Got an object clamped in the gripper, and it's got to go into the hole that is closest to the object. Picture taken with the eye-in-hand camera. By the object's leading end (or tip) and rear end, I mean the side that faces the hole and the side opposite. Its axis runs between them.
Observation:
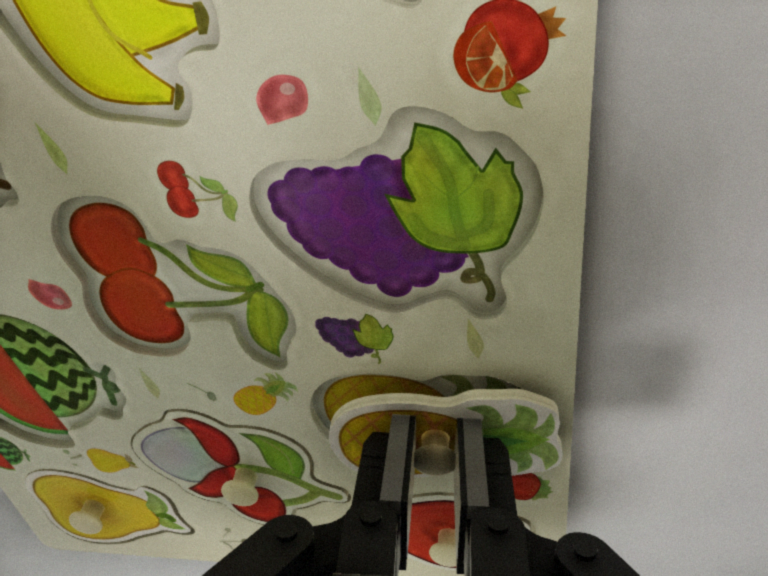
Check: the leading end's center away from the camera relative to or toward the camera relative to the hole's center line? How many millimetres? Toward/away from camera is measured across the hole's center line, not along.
Toward, 3.2 mm
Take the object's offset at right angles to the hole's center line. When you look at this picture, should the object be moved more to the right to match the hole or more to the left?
left
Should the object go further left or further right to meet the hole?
left
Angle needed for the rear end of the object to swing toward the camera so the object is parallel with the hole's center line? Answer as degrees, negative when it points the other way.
2
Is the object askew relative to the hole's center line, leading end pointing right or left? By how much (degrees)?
Left, 4°
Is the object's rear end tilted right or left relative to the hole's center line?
Right
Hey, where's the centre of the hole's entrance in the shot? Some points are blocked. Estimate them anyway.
(420, 417)
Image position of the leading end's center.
(443, 433)
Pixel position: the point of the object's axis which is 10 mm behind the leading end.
(443, 462)
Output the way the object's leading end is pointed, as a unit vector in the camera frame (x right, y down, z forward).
[0.08, -0.67, 0.74]
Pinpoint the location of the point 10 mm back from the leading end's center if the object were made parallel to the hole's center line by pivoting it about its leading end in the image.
(440, 461)
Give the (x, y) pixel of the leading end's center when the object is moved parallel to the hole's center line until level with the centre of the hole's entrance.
(445, 414)
